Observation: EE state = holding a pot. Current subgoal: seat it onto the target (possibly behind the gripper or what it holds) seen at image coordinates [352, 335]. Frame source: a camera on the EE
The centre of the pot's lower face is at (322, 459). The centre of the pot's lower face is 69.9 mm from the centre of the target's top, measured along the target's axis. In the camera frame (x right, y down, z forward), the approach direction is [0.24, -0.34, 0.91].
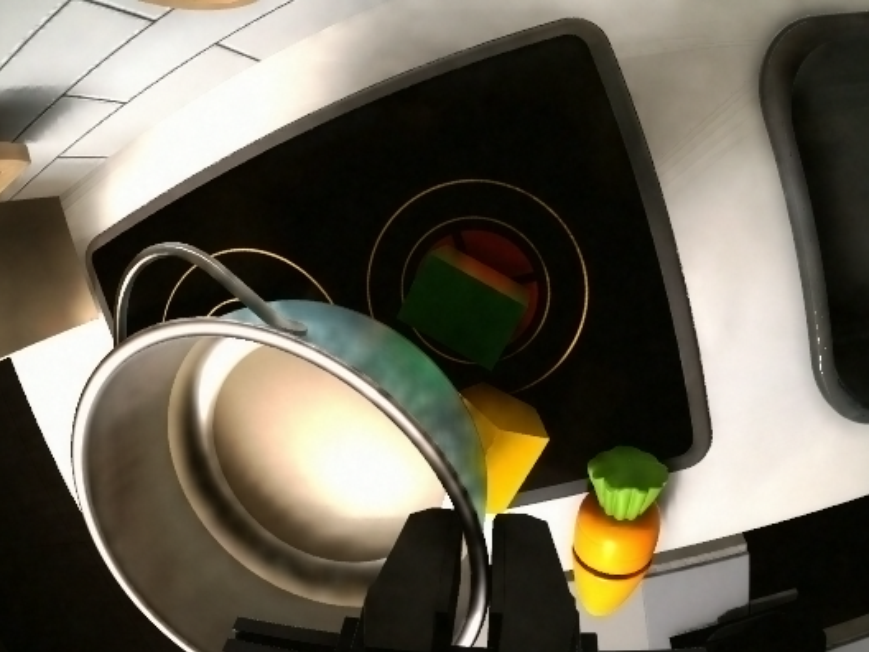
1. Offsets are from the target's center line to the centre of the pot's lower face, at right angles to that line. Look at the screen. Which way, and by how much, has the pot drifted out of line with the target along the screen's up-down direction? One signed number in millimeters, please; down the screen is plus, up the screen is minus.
+23.5 mm
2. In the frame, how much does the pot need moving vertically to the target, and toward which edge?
23.5 mm, toward the top edge
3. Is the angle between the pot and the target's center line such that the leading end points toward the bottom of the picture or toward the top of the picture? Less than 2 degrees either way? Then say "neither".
neither
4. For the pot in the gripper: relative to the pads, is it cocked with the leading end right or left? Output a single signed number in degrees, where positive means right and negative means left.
4.2
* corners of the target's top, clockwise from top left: (88, 254), (581, 28), (696, 452), (215, 543)
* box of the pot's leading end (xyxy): [198, 314, 470, 576]
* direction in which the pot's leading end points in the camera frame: [0.24, -0.36, 0.90]
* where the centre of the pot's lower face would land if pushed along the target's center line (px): (382, 389)
